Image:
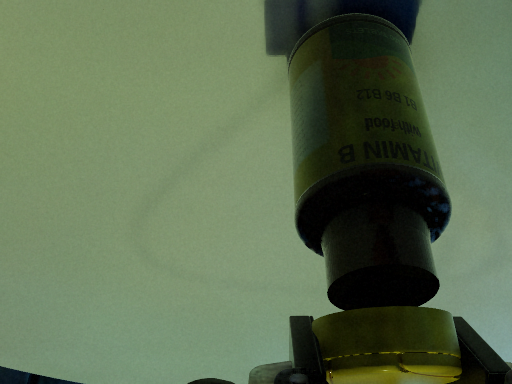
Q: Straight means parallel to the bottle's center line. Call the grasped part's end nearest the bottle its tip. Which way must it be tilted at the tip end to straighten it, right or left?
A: left

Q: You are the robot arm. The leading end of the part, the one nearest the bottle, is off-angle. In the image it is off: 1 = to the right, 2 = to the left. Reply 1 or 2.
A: 1

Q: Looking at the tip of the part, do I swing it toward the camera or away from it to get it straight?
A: Away

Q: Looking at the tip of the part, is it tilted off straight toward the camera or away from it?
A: Toward

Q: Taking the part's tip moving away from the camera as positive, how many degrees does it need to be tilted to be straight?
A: 13°

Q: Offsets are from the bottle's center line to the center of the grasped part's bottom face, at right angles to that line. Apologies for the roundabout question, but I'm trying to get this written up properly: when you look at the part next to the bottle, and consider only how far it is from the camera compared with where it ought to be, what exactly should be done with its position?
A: Move it closer to the camera

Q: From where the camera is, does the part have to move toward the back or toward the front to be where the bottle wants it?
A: front

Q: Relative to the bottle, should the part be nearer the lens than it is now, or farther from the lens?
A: Nearer

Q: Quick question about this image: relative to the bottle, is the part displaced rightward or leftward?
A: It's displaced leftward.

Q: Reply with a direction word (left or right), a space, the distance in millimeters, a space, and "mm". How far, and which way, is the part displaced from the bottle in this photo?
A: left 1.8 mm

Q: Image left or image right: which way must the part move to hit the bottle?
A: Image right
